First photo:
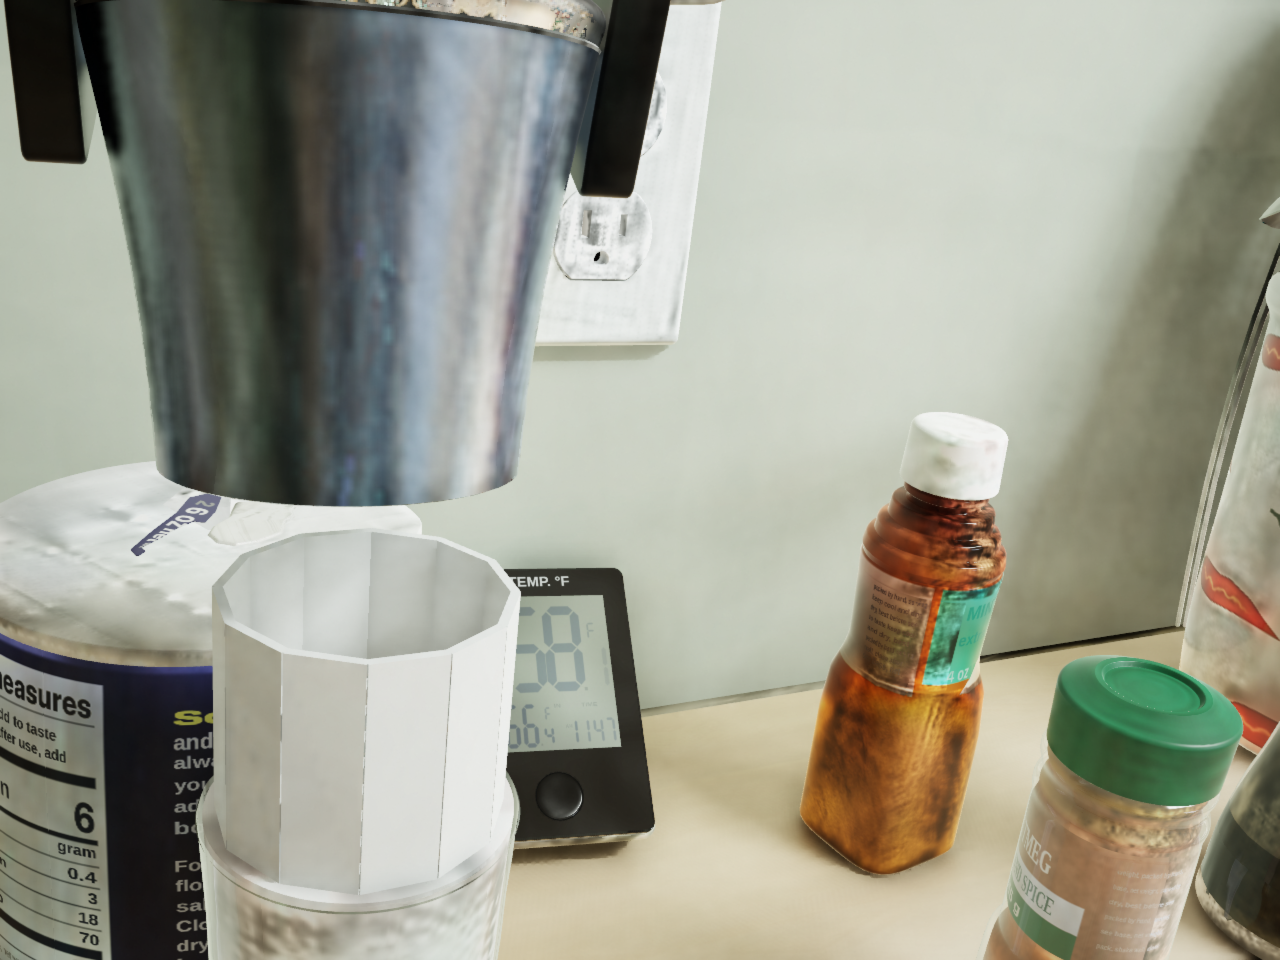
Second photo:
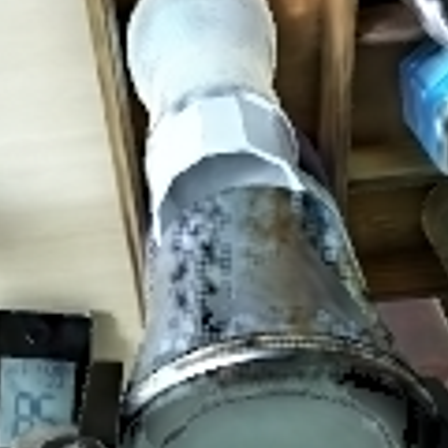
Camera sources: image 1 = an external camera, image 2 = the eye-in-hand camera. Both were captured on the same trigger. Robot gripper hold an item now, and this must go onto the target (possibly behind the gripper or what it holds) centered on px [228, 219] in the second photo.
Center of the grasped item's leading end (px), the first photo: (342, 464)
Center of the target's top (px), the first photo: (370, 589)
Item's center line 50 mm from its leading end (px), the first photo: (347, 79)
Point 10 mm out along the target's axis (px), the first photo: (372, 523)
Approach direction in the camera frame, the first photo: [-0.11, 0.93, 0.36]
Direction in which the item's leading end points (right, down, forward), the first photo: [-0.06, 0.97, 0.22]
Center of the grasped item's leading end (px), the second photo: (248, 263)
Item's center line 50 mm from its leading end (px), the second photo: (266, 419)
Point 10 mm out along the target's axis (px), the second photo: (231, 237)
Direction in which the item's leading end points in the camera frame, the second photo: [0.04, -0.76, 0.65]
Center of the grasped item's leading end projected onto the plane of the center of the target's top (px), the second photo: (242, 229)
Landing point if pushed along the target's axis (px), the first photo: (339, 581)

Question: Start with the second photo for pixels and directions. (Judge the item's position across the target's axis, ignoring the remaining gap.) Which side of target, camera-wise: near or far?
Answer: Far.

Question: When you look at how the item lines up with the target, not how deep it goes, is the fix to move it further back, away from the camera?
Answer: No

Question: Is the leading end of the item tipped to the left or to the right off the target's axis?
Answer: Right

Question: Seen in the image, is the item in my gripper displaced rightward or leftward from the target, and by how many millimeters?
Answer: Rightward, 3.0 mm

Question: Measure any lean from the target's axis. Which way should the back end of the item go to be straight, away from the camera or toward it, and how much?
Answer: Toward the camera, 8.5 degrees.

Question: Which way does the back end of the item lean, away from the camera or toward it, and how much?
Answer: Away from the camera, 8.5 degrees.

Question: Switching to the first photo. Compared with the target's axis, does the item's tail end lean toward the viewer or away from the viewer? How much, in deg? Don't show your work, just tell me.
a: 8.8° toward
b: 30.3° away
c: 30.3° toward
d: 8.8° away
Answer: d

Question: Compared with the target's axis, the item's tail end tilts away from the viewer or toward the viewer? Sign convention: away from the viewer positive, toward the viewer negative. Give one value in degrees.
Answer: 8.8
